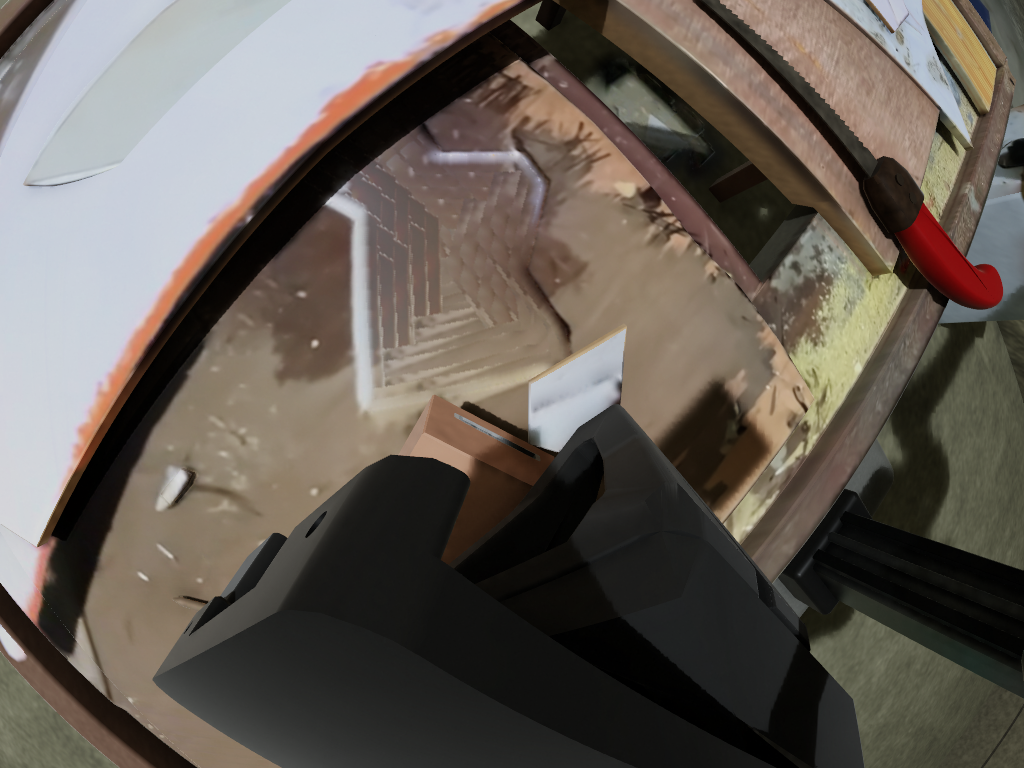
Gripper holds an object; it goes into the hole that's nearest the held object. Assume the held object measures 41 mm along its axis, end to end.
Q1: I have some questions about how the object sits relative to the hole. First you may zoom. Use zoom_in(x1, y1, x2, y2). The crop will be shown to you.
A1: zoom_in(400, 280, 700, 580)
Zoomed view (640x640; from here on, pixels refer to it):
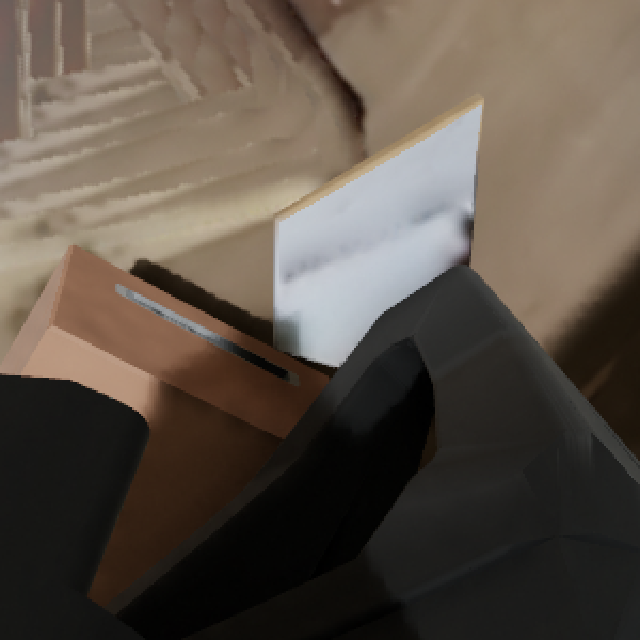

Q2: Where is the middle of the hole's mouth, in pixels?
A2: [209, 336]

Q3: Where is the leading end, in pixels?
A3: [294, 359]

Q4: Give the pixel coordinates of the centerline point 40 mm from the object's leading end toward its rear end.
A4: [471, 101]

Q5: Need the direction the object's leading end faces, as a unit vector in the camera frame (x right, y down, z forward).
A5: [-0.52, 0.81, 0.29]

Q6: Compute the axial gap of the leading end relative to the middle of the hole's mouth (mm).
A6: 6.2 mm

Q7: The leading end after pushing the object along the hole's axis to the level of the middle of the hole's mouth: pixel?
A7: [269, 394]

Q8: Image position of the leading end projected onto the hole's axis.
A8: [233, 301]

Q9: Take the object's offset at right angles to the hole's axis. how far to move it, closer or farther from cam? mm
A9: farther, 4.7 mm

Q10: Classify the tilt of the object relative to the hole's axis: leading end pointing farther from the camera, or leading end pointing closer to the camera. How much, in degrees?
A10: closer, 1°
